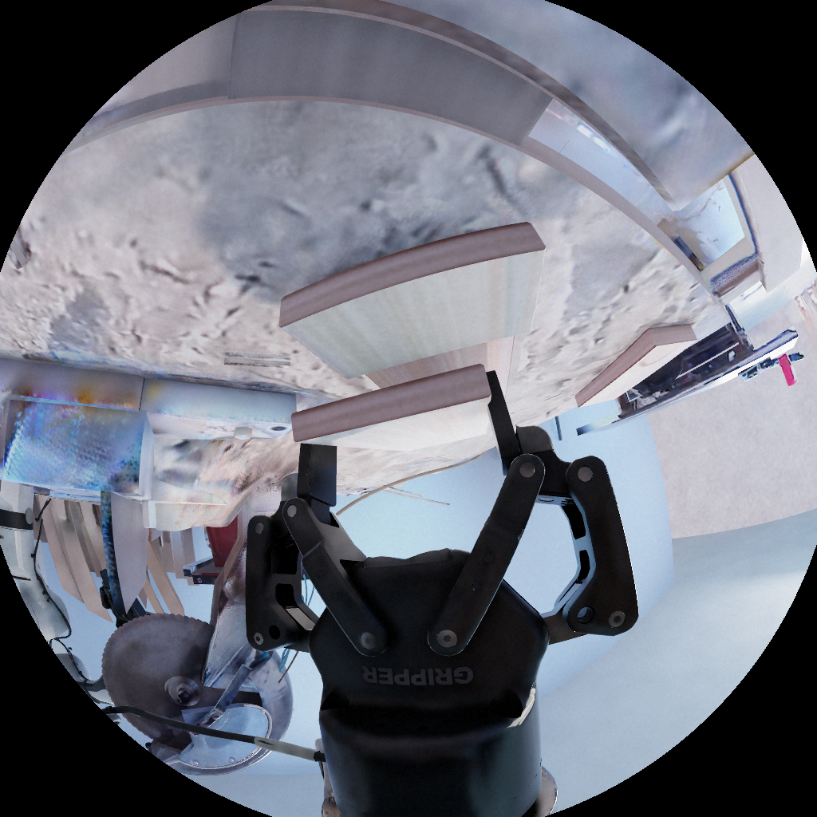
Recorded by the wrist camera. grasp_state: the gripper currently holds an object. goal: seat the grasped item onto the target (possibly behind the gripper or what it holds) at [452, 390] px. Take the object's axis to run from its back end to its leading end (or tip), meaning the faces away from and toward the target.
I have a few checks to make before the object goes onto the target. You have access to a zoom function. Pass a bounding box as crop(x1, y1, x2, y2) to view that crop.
crop(140, 120, 620, 600)
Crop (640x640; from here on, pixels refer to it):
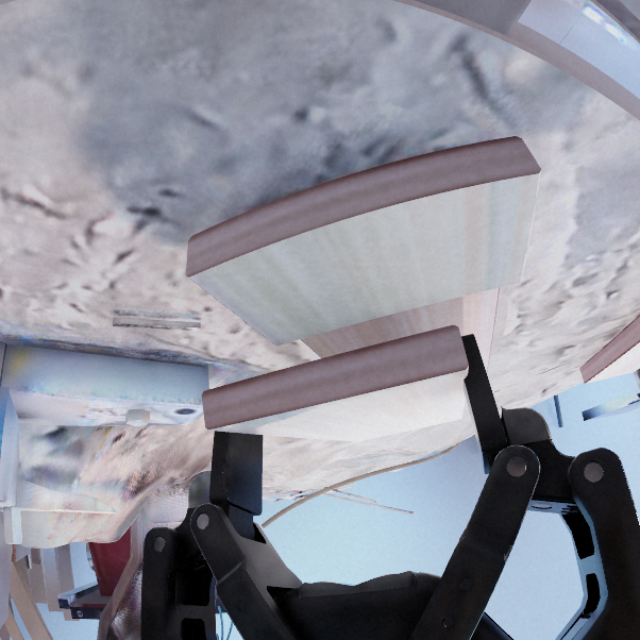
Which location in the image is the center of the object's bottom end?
(380, 399)
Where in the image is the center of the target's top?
(417, 360)
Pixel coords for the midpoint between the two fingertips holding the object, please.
(344, 360)
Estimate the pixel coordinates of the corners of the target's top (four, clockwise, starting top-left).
(259, 305), (507, 237), (485, 386), (378, 411)
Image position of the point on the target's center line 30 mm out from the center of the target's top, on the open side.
(430, 420)
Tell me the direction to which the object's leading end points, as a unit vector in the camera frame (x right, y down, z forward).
[-0.19, -0.96, 0.20]
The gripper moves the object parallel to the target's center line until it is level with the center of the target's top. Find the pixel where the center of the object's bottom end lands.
(375, 371)
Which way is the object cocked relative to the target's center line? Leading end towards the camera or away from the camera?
Towards
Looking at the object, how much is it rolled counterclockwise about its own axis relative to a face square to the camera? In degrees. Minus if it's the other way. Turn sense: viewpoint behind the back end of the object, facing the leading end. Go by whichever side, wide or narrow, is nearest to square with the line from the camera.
+10
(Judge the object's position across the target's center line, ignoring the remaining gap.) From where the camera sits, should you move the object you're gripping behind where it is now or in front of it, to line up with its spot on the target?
In front
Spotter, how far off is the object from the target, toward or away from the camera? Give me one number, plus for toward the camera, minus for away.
-3.0 mm
